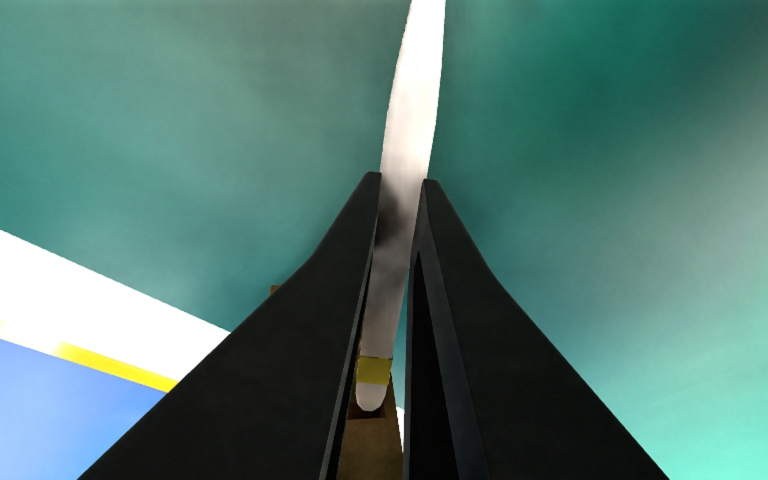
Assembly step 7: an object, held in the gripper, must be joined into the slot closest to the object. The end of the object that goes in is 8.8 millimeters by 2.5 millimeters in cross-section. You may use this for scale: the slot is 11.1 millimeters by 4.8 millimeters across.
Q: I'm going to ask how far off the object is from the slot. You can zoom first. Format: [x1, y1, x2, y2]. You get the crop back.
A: [300, 330, 430, 460]
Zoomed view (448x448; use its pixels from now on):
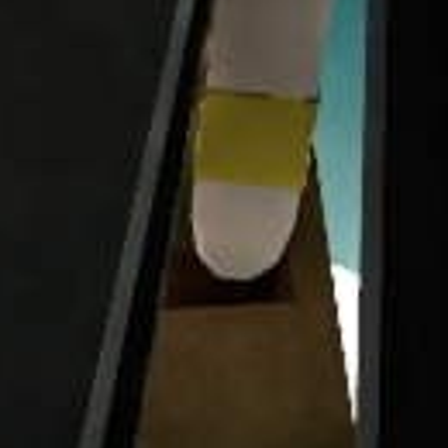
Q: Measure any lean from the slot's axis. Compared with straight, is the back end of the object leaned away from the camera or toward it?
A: Away from the camera
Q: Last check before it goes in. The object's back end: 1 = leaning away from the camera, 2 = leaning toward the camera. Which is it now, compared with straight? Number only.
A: 1
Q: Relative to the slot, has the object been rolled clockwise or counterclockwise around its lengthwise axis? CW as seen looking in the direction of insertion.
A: Clockwise
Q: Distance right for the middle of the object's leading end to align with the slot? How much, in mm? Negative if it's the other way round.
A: -1
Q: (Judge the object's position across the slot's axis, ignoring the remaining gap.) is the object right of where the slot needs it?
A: yes
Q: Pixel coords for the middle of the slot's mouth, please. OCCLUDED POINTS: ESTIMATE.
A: (223, 277)
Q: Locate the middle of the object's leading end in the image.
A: (235, 268)
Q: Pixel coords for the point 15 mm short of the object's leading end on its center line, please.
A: (254, 125)
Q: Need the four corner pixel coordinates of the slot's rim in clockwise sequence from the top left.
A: (154, 252), (287, 246), (293, 302), (157, 310)
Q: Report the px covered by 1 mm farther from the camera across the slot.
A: 11.8
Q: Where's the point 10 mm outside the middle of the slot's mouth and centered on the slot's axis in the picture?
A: (235, 214)
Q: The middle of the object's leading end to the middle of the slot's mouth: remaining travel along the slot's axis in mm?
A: 1 mm
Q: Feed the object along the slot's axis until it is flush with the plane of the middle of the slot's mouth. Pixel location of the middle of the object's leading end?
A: (233, 277)
